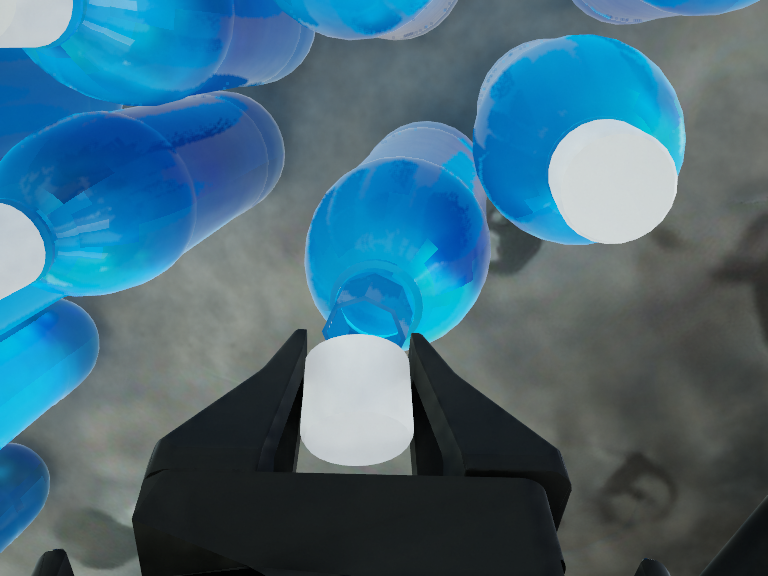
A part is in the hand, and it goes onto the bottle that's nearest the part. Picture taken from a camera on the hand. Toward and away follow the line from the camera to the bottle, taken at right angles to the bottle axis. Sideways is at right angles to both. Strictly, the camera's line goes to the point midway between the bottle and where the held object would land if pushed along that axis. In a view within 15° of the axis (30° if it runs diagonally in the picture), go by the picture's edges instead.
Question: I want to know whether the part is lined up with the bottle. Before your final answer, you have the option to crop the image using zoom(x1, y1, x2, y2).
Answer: zoom(270, 220, 540, 490)
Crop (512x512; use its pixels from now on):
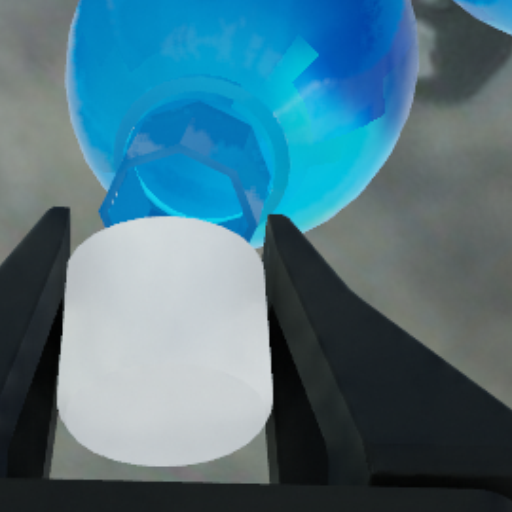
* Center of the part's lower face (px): (164, 279)
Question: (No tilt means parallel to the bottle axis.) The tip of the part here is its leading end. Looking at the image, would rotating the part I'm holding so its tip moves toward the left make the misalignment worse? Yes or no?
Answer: Yes
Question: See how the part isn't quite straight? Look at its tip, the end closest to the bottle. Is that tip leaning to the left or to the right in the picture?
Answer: Left
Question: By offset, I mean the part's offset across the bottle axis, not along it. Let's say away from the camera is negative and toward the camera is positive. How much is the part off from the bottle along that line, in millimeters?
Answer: -6 mm
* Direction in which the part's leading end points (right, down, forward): [-0.03, -0.73, 0.68]
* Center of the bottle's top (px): (177, 218)
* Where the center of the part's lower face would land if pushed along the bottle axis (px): (174, 255)
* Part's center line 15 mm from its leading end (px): (165, 362)
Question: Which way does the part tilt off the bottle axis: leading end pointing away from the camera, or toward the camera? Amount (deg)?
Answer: 23° toward
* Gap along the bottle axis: 8 mm
